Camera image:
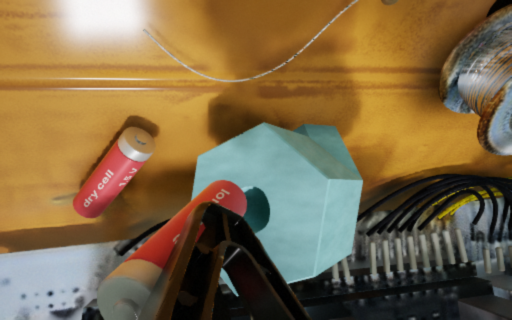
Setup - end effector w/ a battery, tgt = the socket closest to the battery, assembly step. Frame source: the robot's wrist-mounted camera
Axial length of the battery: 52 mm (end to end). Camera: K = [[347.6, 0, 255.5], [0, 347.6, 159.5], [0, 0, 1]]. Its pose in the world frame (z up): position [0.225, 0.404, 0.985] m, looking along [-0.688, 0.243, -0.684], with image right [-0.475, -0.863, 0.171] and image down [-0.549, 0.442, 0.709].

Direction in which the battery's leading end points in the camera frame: [0.27, -0.29, 0.92]
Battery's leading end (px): (226, 200)

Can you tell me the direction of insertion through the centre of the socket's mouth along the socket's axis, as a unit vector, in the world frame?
[-0.86, -0.19, -0.46]

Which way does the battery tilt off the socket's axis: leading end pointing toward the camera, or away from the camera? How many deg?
Away, 11°

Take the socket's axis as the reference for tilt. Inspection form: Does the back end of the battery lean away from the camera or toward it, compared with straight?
The back end leans 11° toward the camera.

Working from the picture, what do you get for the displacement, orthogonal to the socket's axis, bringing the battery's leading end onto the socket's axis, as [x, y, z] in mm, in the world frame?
[-1.9, 0.5, 3.4]
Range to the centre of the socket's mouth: 12.0 cm
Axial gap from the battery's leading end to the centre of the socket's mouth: 12.0 mm

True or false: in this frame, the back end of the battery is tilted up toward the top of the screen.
False

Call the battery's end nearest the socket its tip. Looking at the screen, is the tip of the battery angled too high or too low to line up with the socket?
Too high
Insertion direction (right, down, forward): [0.50, 0.06, 0.86]

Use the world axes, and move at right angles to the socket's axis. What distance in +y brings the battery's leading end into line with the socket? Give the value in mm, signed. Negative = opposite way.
0.5
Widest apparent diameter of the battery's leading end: 46 px
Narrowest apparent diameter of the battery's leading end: 39 px
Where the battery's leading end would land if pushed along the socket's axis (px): (246, 198)
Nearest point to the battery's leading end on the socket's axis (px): (229, 212)
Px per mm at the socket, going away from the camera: 2.5
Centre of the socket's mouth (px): (249, 209)
